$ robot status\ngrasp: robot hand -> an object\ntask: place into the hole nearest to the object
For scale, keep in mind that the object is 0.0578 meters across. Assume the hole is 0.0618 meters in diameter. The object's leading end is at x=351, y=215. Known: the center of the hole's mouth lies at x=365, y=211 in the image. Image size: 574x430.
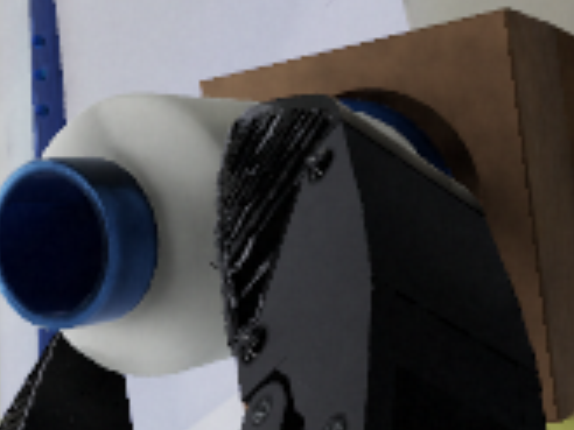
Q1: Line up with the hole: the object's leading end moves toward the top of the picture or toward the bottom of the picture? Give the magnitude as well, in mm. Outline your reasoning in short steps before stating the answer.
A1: Leading end at x=351, y=215, hole at x=365, y=211
Gap along the axis ≈ 2.7 mm
Pushed straight in, it lands at x=356, y=214
Its miss has a component of 2.5 px toward the bottom of the picture
Scale that way ≈ 3.92 px/mm
Offset = 2.5 / 3.92 = 0.6 mm
Answer: 0.6 mm up
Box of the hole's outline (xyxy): [262, 88, 482, 330]
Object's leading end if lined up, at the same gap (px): x=361, y=211
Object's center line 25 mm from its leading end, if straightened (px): x=303, y=220
